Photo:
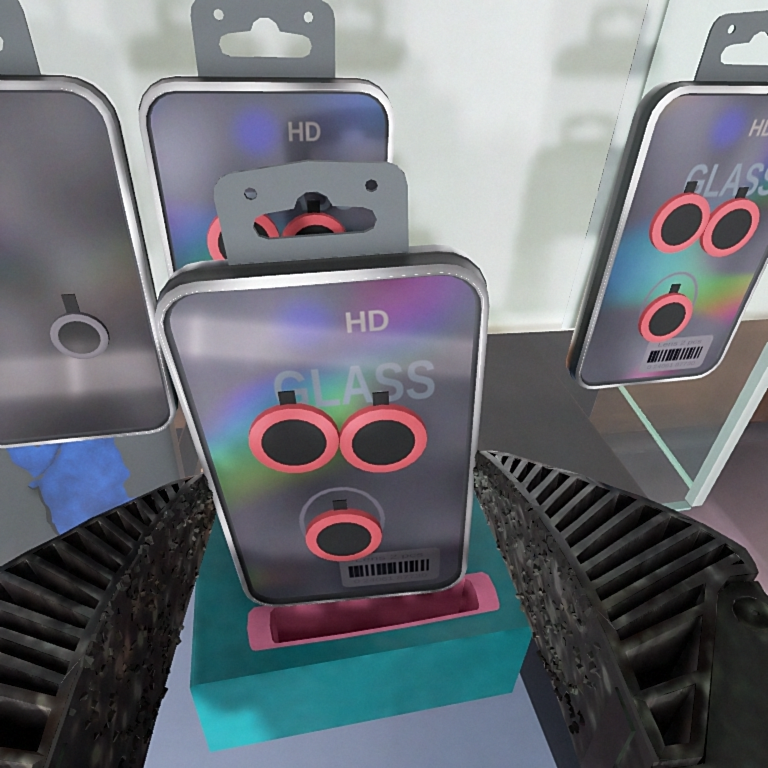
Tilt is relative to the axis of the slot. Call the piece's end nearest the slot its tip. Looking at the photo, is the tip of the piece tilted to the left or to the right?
To the right.
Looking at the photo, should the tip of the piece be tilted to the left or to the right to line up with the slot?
To the left.
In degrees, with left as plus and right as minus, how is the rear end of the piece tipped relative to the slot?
+4°
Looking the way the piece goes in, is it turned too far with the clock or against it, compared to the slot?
With it
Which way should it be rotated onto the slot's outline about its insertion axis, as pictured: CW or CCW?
CCW
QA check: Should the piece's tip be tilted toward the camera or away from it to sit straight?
The tip should be tilted 2° toward the camera.
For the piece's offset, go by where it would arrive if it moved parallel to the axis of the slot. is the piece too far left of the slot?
yes
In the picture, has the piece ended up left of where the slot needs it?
Yes
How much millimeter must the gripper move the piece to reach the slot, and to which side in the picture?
5.2 mm to the right
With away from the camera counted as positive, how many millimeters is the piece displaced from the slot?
-1.3 mm
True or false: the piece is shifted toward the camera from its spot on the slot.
True
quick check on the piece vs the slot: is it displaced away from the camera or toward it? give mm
toward the camera, 1.3 mm
